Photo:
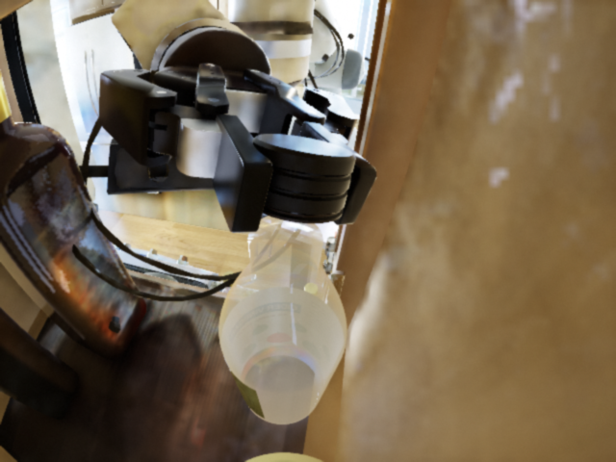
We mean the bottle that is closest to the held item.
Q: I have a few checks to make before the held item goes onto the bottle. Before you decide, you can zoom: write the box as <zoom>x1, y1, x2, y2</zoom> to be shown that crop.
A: <zoom>160, 120, 380, 340</zoom>
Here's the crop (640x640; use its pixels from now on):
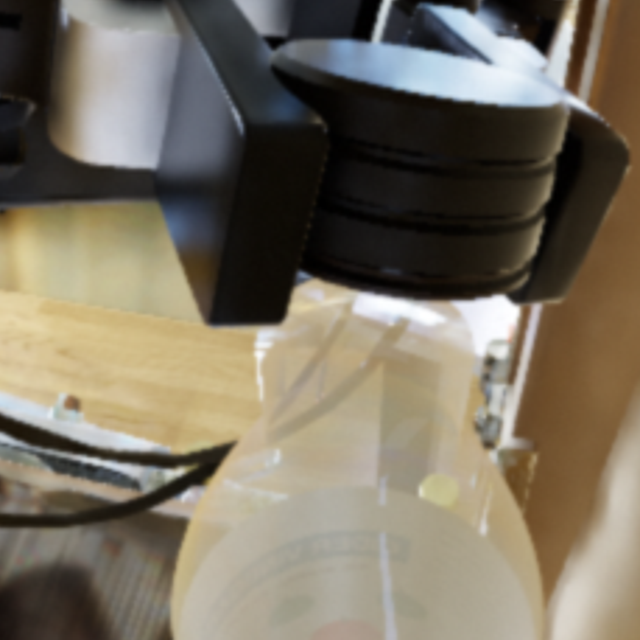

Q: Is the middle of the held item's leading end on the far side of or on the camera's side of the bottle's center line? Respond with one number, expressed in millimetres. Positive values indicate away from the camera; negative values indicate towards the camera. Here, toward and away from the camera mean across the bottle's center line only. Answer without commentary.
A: 1

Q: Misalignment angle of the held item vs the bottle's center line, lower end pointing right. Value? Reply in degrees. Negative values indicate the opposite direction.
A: -6

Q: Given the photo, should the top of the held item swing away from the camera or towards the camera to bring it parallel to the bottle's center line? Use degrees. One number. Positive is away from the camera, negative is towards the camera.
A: -18
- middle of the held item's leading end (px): (390, 239)
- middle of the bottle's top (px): (365, 342)
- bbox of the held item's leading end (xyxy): [248, 192, 529, 303]
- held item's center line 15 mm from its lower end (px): (416, 98)
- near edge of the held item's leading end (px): (395, 300)
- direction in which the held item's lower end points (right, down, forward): [-0.18, 0.89, 0.43]
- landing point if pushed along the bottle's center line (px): (384, 337)
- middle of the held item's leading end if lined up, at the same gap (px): (370, 245)
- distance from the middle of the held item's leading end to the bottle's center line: 2 mm
